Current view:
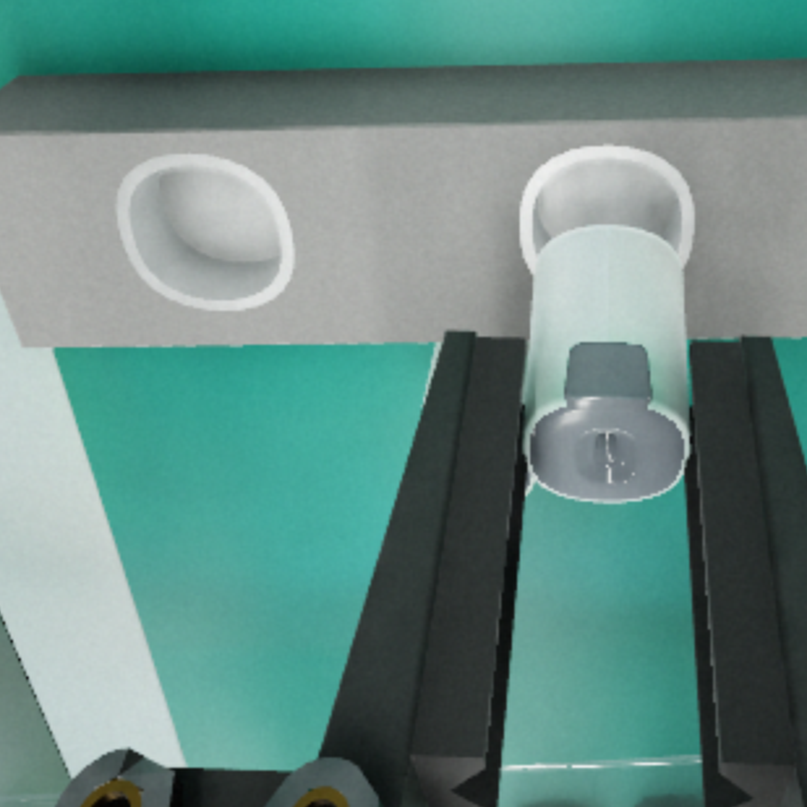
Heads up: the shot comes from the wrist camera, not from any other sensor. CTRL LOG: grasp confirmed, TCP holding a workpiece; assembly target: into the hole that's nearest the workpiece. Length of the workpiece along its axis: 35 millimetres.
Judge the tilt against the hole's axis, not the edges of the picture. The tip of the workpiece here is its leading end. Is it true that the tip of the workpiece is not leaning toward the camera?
No
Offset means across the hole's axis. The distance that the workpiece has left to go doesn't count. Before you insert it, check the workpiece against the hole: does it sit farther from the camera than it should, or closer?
Farther
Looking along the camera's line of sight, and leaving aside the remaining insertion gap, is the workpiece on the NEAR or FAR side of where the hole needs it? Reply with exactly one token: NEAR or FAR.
FAR
